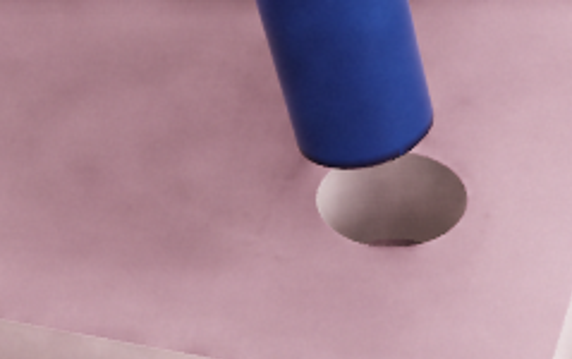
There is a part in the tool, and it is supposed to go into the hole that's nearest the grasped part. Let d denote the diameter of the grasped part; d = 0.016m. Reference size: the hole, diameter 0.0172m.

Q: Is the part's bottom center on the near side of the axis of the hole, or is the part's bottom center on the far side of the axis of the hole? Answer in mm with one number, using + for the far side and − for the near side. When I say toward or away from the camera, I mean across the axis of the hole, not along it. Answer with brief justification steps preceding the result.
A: Bottom at (366,130), hole at (392,197)
Gap along the axis ≈ 7.7 mm
Pushed straight in, it lands at (367,183)
Its miss has a component of 13.6 px to the far side
Scale that way ≈ 5.51 px/mm
Offset = 13.6 / 5.51 = 2.5 mm
=> 2.5
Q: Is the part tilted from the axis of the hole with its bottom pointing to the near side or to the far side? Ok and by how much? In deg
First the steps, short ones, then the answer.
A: If it were straight, the part would be seen about 53° from end-on
It's seen about 57° from end-on
Its top leans 57 - 53 = 4° to the far side, so its bottom points to the near side
=> Near side, 4 degrees
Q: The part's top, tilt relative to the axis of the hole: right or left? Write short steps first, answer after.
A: Bottom at (366,130)
10 mm back along its center line: (346,54)
If it were straight, that would be at (363,56)
The difference has a component of 17.5 px left
At about 9.15 px/mm, that's 17.5 / 9.15 = 1.9 mm
Its top leans asin(1.9 / 10) = 11° that way, so its bottom points right
=> Left
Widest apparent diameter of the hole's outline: 148 px
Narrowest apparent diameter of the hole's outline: 95 px
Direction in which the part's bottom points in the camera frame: [0.16, 0.70, 0.70]
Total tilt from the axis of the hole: 12 degrees
